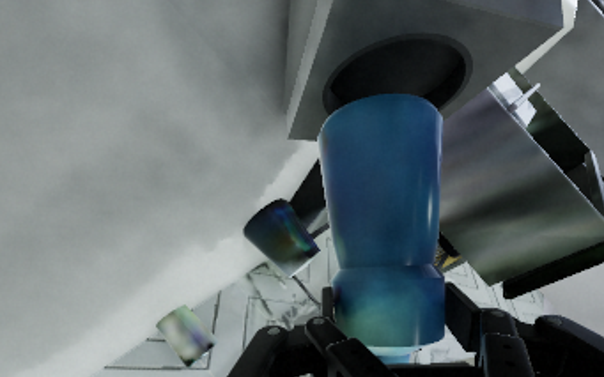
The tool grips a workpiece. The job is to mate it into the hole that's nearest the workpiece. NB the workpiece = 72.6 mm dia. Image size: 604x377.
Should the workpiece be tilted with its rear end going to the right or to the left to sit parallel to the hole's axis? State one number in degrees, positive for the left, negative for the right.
-0.5
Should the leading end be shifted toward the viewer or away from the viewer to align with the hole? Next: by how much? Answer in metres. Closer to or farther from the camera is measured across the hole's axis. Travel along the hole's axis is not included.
Toward, 0.0087 m
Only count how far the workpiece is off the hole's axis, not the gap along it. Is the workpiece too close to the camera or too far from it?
Too far
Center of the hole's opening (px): (392, 93)
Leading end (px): (377, 128)
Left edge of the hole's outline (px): (329, 107)
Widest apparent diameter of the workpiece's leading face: 119 px
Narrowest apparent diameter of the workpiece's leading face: 57 px
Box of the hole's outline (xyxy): [328, 38, 466, 128]
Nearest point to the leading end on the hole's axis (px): (394, 117)
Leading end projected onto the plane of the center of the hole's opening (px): (375, 106)
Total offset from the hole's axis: 0.0134 m
